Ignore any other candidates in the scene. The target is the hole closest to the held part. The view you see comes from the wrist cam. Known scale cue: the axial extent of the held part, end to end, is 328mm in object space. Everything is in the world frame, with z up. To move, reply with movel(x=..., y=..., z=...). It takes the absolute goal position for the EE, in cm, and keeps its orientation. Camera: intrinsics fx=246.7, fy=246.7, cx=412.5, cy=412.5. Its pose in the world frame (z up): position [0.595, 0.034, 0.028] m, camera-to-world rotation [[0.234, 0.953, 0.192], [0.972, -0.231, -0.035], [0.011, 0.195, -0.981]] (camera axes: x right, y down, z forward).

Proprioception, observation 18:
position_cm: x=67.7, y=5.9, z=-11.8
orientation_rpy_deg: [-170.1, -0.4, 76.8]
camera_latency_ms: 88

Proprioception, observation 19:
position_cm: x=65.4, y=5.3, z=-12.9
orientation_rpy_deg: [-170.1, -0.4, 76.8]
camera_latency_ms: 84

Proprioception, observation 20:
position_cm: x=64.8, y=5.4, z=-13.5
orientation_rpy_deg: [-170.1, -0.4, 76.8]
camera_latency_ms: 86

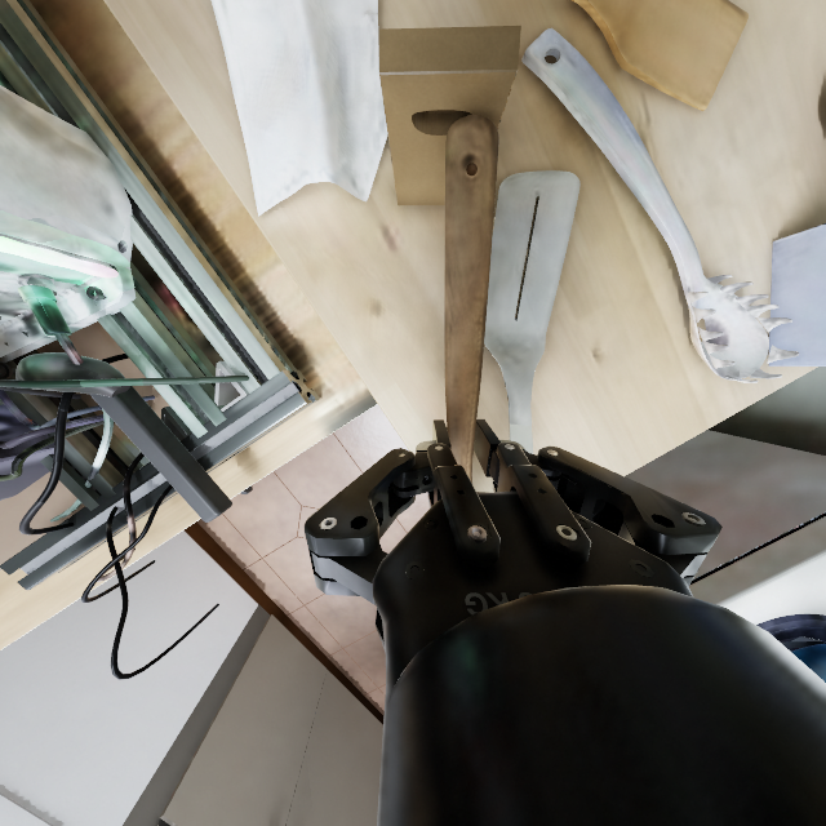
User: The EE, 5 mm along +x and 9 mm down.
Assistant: movel(x=65.3, y=5.4, z=-14.4)

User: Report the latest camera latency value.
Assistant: 86 ms

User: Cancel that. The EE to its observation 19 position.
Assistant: movel(x=65.4, y=5.3, z=-12.9)

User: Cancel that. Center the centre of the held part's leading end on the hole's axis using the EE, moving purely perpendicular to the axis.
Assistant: movel(x=64.4, y=3.8, z=-13.8)
